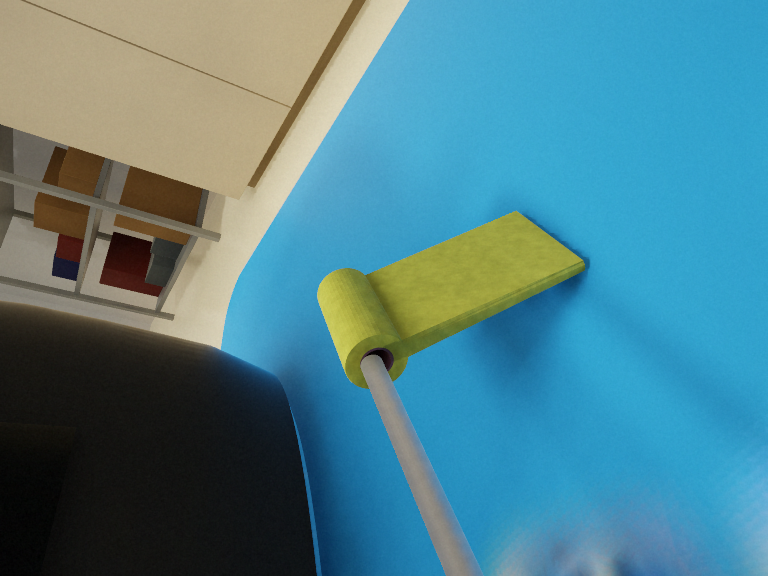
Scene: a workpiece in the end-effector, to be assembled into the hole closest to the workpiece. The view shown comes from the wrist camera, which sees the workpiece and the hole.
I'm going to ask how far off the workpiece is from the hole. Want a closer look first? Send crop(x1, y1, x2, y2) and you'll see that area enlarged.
crop(310, 340, 440, 470)
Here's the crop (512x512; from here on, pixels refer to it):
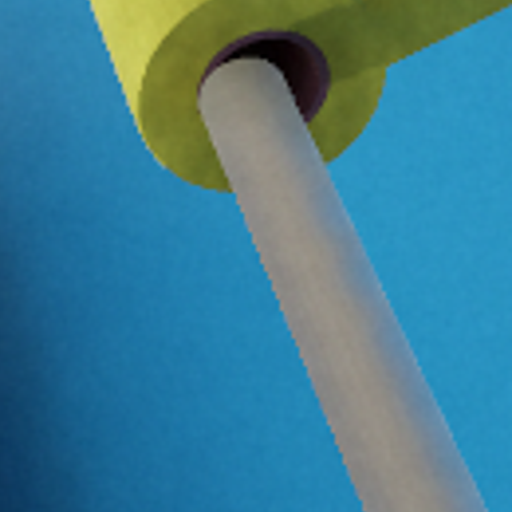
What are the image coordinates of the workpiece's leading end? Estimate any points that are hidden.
(240, 91)
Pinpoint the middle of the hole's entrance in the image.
(264, 88)
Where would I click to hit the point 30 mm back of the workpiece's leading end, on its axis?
(377, 401)
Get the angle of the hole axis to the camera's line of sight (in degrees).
38 degrees
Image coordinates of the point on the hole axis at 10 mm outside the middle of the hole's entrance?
(305, 176)
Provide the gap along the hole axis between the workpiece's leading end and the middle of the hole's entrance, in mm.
1.4 mm
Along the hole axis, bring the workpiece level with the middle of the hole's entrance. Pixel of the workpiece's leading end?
(235, 79)
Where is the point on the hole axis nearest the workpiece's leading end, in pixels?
(269, 99)
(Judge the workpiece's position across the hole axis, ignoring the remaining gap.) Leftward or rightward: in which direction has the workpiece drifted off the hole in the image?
Leftward
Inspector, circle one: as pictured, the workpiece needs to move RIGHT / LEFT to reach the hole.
Right
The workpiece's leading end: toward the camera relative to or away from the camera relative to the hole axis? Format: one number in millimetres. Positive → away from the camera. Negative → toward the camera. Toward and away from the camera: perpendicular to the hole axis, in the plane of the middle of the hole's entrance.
-1.7
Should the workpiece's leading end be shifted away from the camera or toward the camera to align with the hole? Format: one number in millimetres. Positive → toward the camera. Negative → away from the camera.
-1.7
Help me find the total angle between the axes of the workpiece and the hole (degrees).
1 degree
